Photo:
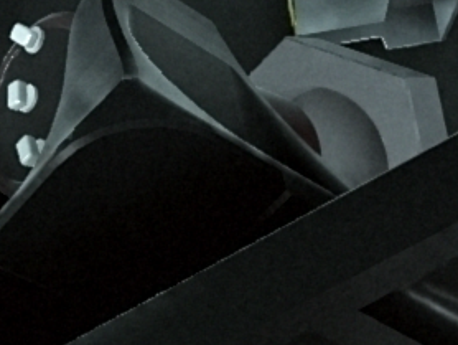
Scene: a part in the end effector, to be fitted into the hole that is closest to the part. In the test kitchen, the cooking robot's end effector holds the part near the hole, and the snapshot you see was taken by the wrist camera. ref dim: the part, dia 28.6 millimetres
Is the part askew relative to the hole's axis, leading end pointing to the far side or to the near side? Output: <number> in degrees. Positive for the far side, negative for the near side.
-12
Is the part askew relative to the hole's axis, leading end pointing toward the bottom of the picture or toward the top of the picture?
Down
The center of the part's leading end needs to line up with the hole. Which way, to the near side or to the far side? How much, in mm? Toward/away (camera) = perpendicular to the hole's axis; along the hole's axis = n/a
Far side, 3.4 mm
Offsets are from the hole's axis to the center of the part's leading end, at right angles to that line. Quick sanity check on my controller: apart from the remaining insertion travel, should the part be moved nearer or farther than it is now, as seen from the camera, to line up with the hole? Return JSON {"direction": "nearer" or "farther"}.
{"direction": "farther"}
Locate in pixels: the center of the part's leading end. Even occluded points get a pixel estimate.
(262, 175)
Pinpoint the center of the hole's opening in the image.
(310, 169)
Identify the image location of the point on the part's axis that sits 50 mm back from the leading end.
(36, 102)
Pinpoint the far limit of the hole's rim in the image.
(239, 181)
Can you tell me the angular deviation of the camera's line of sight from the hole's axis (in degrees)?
26 degrees
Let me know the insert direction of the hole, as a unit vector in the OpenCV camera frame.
[0.49, 0.03, 0.87]
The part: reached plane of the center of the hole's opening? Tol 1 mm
No
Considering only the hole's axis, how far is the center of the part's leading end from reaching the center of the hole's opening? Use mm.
26.8 mm
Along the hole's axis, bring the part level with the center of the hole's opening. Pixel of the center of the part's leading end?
(325, 164)
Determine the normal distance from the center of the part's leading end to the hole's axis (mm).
3.5 mm
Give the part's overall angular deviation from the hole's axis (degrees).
22 degrees
